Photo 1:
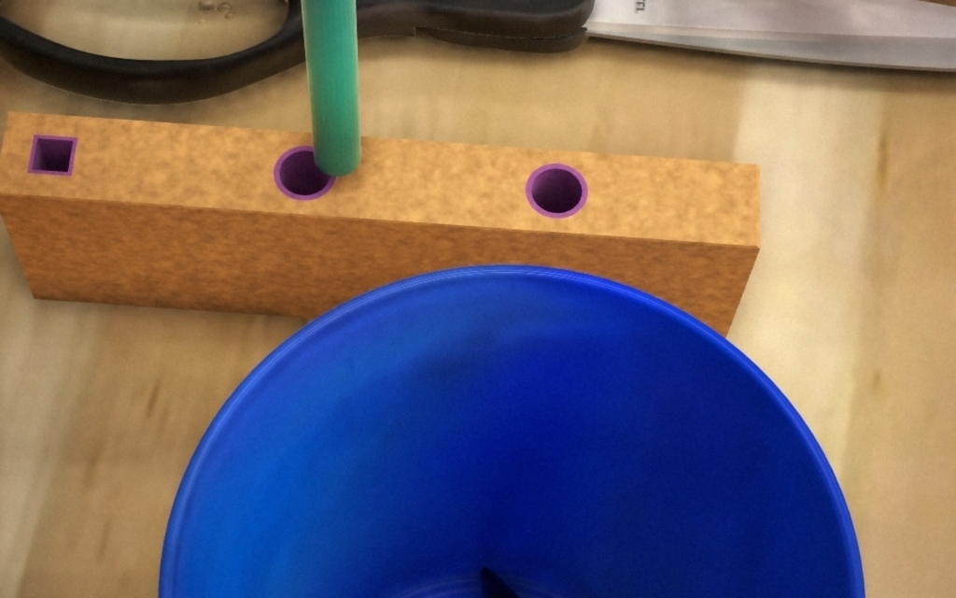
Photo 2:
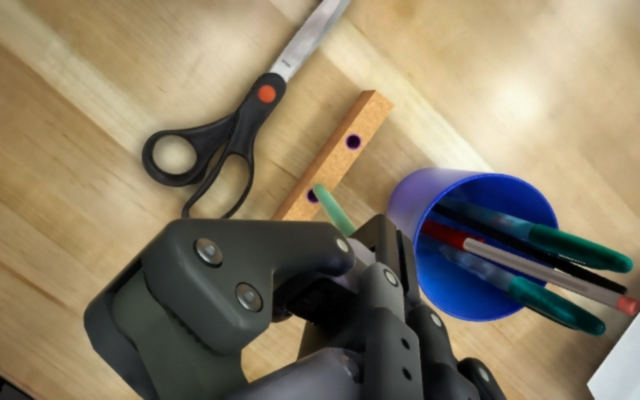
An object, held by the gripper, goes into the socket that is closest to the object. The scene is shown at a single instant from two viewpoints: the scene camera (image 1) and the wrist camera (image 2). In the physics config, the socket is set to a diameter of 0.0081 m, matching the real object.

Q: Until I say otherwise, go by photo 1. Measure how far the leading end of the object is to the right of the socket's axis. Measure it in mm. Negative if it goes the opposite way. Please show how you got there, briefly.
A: Leading end at (337, 160), socket at (305, 173)
Gap along the axis ≈ 2.7 mm
Pushed straight in, it lands at (338, 169)
Its miss has a component of 33.4 px right
Scale that way ≈ 6.33 px/mm
Offset = 33.4 / 6.33 = 5.3 mm
Answer: 5.3
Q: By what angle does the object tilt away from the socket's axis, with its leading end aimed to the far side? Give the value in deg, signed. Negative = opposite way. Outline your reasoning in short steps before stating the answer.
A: If it were straight, the object would be seen about 29° from end-on
It's seen about 29° from end-on
Its rear end leans 29 - 29 = 0°
Answer: 0
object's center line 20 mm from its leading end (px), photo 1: (334, 95)
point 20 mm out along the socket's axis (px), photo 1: (299, 108)
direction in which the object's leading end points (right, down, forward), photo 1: [-0.04, 0.41, 0.91]
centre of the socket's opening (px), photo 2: (314, 195)
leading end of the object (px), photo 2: (318, 188)
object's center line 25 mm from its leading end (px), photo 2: (323, 196)
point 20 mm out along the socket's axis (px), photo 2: (318, 202)
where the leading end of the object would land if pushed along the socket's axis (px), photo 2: (317, 187)
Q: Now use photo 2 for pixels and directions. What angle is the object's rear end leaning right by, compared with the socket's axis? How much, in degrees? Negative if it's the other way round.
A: 0
